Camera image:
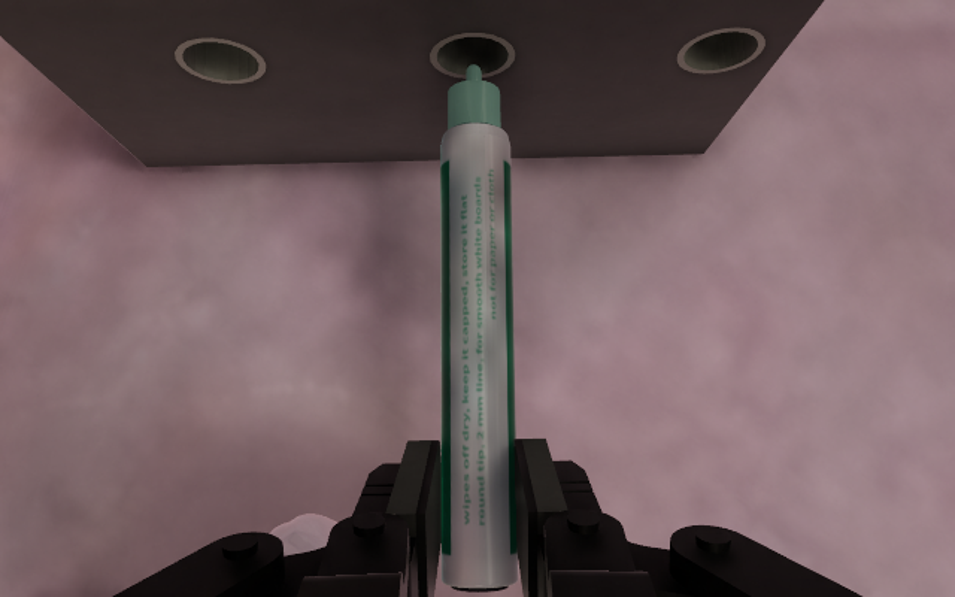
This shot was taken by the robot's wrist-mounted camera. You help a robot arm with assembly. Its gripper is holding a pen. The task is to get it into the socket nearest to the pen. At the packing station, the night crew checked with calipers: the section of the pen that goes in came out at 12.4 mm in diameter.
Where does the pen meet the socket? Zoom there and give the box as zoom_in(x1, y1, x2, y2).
zoom_in(340, 0, 610, 270)
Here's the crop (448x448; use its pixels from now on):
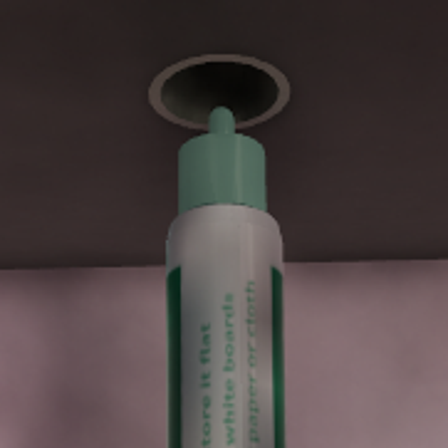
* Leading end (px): (221, 108)
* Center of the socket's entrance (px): (219, 94)
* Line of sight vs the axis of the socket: 59.3°
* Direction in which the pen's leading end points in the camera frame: [-0.01, -0.98, 0.22]

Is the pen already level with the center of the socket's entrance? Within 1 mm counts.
Yes
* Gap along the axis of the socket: 0 mm
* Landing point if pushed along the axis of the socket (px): (221, 105)

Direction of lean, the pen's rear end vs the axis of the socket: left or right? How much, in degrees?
Left, 1.2°

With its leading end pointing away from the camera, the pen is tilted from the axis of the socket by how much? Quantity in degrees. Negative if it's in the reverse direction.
0.3

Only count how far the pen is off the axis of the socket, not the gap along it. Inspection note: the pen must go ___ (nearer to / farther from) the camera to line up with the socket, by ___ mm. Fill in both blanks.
Nearer to, 3 mm

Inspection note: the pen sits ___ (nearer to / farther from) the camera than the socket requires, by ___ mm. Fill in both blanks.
Farther from, 3 mm
